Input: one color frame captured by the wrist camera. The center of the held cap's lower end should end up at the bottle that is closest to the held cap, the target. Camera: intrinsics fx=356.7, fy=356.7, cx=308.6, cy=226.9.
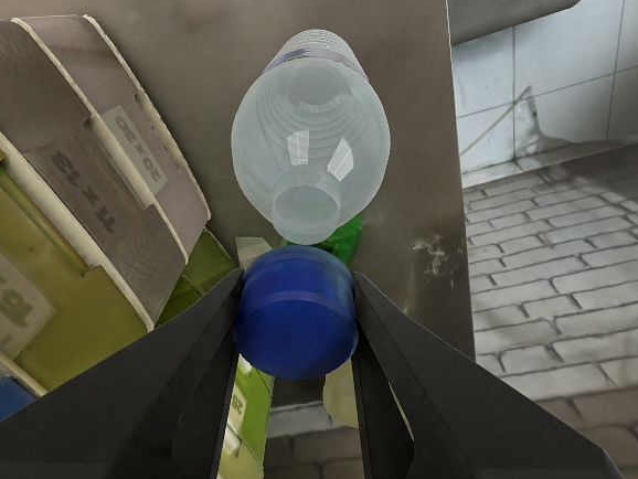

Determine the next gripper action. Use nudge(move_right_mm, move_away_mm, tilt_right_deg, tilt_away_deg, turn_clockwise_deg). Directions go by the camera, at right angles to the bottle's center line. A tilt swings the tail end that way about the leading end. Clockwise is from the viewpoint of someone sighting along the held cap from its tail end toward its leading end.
nudge(0.4, -7.6, -1, 2, 0)
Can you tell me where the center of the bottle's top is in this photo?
(305,216)
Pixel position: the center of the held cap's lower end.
(298,292)
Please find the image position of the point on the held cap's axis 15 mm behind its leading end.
(296,328)
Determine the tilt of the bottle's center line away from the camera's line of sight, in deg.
31
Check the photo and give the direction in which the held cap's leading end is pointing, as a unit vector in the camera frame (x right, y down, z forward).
[0.01, -0.51, 0.86]
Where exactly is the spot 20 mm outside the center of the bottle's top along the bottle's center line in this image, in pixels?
(302,248)
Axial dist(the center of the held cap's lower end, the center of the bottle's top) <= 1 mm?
no
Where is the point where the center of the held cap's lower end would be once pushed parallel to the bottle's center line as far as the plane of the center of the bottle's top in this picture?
(302,233)
